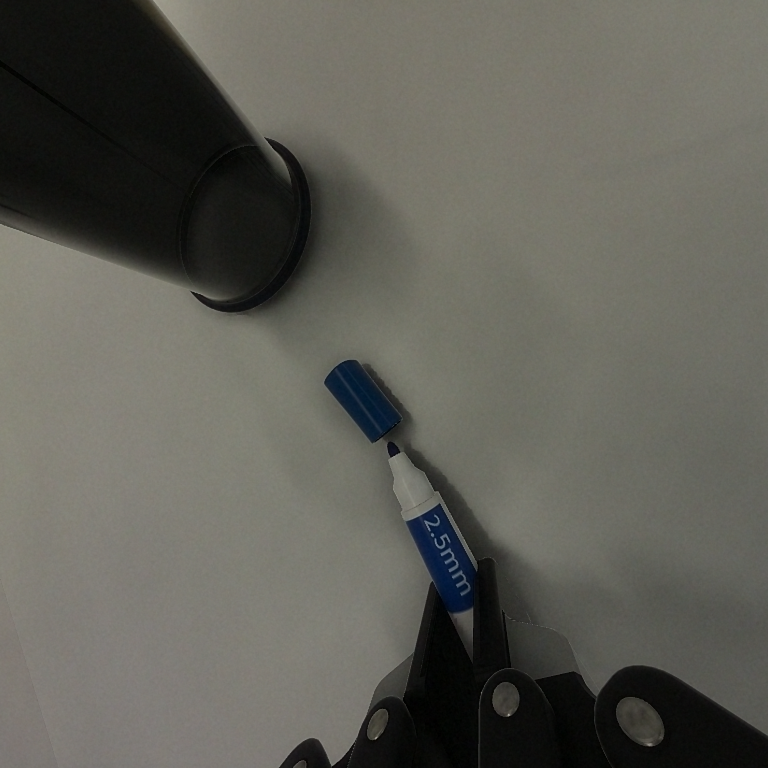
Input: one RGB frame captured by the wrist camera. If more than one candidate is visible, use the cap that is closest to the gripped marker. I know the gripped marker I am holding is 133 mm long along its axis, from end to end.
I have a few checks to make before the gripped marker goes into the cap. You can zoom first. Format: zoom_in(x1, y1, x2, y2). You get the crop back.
zoom_in(330, 400, 450, 520)
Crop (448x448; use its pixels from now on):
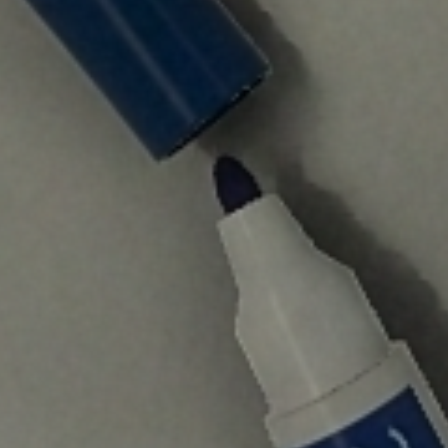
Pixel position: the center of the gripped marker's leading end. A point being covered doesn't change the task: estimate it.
(220, 155)
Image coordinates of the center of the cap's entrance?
(216, 116)
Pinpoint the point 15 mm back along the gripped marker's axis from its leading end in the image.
(288, 290)
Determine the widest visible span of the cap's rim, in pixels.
129
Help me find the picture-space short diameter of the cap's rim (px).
8
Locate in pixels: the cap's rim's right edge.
(266, 76)
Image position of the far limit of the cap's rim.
(218, 120)
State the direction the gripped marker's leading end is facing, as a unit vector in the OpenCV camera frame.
[-0.45, -0.83, 0.34]
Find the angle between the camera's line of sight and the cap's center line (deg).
87
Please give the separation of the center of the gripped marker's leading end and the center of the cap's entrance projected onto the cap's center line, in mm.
3.4
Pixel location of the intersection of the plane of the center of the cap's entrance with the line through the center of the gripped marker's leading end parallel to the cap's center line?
(199, 130)
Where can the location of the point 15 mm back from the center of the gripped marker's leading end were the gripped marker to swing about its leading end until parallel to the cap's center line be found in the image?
(312, 272)
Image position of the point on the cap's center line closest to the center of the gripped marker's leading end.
(236, 142)
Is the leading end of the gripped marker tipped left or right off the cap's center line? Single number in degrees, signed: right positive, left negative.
11
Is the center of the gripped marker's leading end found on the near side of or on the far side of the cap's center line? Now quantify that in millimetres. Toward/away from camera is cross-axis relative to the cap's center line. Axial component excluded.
Can't tell exactly from this view: probably between 5.0 mm to the near side and 23.0 mm to the far side. A closer look or another angle would help.
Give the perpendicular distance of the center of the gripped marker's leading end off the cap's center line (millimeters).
2.3
